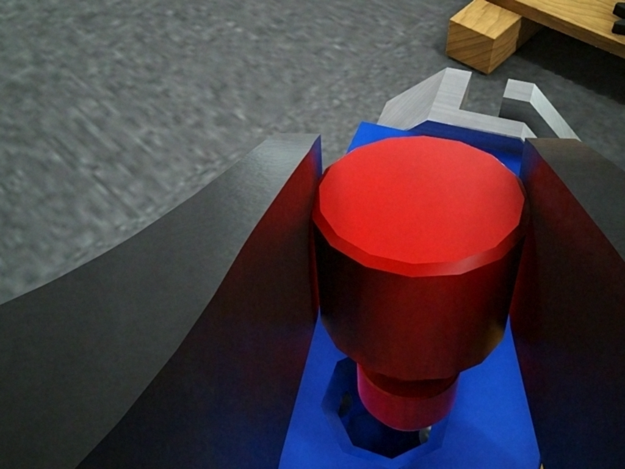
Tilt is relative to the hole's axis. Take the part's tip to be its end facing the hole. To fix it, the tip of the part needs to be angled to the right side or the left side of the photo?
It needs to be angled to the left side.
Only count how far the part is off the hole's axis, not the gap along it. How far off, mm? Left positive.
-3.1 mm
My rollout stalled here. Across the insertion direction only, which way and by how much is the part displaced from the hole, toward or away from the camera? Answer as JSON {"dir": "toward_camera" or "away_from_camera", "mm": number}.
{"dir": "toward_camera", "mm": 2.0}
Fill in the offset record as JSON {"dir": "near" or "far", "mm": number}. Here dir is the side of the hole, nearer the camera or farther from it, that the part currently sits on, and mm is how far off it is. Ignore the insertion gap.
{"dir": "near", "mm": 2.0}
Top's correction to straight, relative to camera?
10.2° toward the camera.
